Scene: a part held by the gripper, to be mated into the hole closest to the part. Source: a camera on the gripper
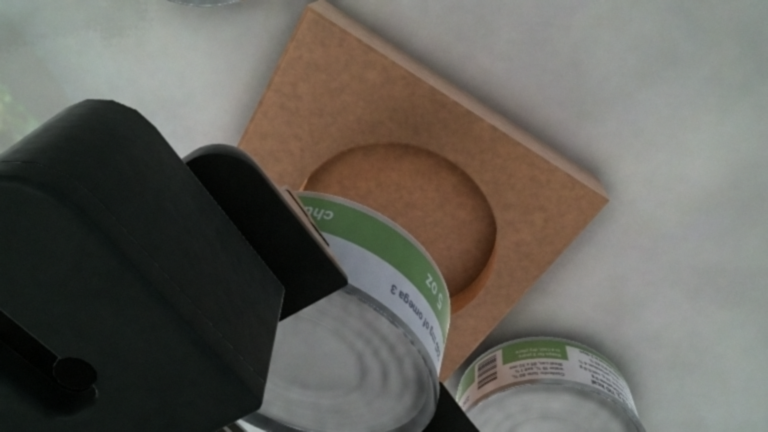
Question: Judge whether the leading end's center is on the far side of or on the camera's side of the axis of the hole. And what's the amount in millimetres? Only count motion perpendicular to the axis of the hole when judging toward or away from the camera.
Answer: Camera's side, 1.0 mm
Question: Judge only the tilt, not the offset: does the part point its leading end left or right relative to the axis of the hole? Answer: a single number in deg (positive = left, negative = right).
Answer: -1
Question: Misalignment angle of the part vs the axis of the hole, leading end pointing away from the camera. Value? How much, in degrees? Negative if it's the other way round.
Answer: -15
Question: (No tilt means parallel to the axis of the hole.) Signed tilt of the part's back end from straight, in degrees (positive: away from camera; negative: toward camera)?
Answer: +15°
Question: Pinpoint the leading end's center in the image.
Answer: (329, 284)
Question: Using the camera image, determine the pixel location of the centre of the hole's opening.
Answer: (391, 241)
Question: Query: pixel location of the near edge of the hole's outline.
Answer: (426, 148)
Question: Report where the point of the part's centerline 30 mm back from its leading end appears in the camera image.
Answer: (298, 356)
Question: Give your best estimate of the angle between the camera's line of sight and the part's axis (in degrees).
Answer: 50 degrees
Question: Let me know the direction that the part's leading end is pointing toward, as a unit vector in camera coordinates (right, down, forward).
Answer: [0.24, -0.62, 0.74]
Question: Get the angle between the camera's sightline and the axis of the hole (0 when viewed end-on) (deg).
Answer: 29 degrees
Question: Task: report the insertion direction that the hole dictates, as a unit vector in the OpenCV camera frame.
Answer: [0.15, -0.43, 0.89]
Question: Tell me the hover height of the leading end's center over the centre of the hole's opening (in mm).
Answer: 43.9 mm
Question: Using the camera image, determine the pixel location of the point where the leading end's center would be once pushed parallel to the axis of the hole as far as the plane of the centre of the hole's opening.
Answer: (355, 226)
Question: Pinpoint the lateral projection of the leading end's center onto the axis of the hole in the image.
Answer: (373, 303)
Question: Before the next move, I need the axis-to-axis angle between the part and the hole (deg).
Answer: 15 degrees
